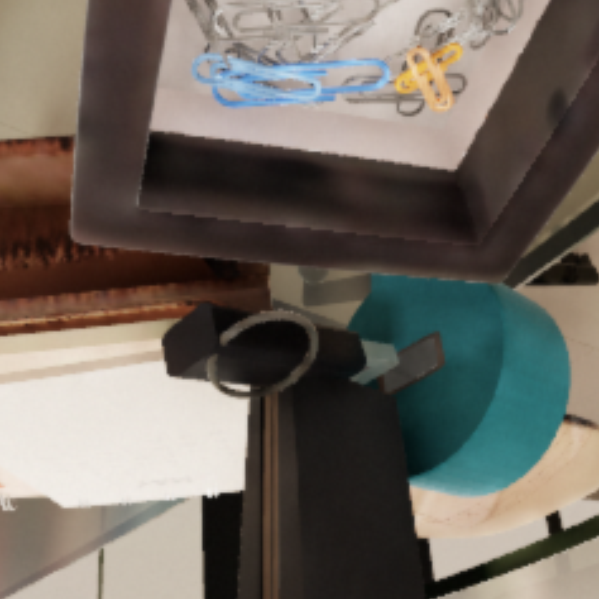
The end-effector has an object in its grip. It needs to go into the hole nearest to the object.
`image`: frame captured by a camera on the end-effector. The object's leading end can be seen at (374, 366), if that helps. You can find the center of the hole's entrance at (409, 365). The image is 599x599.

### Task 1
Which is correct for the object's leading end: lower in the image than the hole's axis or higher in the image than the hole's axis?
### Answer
lower
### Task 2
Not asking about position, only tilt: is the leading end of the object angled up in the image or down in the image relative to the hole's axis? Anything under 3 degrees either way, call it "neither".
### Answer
up
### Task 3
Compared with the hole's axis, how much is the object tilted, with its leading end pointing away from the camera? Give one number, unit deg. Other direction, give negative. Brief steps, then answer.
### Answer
Leading end at (374, 366)
30 mm back along its center line: (265, 352)
If it were straight, that would be at (259, 321)
The difference has a component of 14.4 px toward the camera
At about 3.2 px/mm, that's 14.4 / 3.2 = 4.5 mm
Its back end leans asin(4.5 / 30) = 9° that way, so its leading end points away from the camera
Answer: 9
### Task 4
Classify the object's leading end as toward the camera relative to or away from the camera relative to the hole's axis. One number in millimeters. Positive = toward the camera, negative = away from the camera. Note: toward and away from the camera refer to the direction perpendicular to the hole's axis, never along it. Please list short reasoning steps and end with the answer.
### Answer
Leading end at (374, 366), hole at (409, 365)
Gap along the axis ≈ 6.2 mm
Pushed straight in, it lands at (395, 374)
Its miss has a component of 9.8 px away from the camera
Scale that way ≈ 3.41 px/mm
Offset = 9.8 / 3.41 = 2.9 mm
Answer: -2.9
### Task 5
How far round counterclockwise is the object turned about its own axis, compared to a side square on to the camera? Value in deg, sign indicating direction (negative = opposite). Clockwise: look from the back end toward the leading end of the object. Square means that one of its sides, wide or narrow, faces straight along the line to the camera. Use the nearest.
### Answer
31
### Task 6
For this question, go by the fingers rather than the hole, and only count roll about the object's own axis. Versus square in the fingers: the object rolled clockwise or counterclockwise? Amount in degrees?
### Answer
1 degree clockwise
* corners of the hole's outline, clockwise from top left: (381, 364), (433, 335), (439, 366), (385, 394)
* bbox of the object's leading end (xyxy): [350, 343, 400, 389]
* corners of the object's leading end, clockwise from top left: (350, 369), (393, 343), (400, 363), (356, 389)
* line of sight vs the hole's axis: 45 degrees
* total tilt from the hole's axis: 12 degrees
